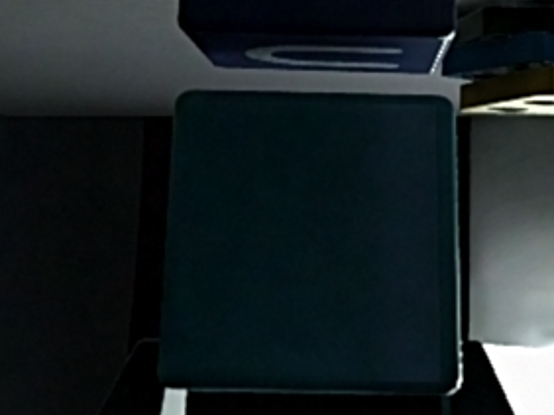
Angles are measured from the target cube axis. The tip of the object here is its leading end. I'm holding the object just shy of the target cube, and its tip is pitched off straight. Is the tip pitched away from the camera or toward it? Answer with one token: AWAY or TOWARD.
AWAY
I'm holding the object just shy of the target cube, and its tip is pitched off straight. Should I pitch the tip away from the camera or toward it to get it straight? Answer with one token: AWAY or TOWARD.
TOWARD
